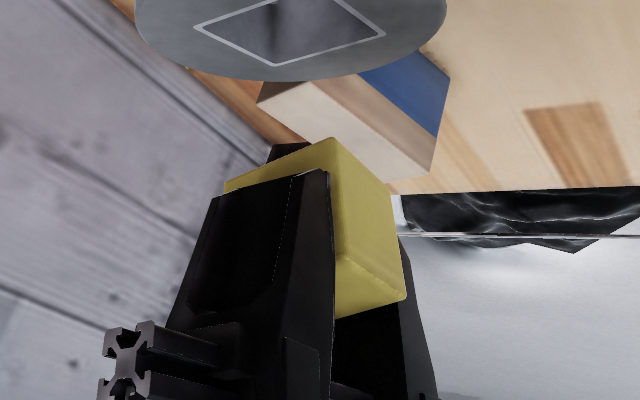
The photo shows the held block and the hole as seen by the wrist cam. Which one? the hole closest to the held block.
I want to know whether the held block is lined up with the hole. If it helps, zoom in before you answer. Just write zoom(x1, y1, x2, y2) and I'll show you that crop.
zoom(230, 0, 540, 310)
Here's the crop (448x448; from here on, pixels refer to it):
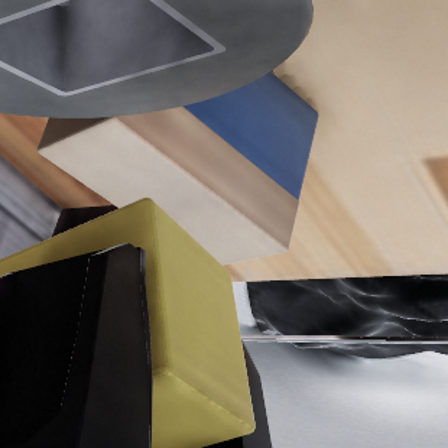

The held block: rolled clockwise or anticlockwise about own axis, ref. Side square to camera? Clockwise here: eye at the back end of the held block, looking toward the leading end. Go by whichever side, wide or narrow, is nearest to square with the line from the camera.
Anticlockwise

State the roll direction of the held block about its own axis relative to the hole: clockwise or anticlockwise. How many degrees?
Clockwise, 2 degrees

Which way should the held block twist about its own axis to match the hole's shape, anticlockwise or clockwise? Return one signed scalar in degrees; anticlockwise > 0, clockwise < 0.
2

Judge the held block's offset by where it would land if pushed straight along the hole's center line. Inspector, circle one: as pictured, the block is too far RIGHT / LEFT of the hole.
Right

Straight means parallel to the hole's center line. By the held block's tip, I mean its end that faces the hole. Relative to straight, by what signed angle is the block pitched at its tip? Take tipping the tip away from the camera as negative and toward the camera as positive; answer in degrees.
-22°

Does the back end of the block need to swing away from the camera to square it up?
Yes

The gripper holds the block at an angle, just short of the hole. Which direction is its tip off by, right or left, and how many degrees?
Left, 2 degrees
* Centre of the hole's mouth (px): (90, 44)
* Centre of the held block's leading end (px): (113, 266)
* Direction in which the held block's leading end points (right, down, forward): [-0.08, -0.86, 0.51]
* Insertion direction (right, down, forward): [-0.05, -0.99, 0.15]
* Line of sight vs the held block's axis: 58 degrees
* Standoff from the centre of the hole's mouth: 37 mm
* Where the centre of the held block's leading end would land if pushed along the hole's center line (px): (103, 46)
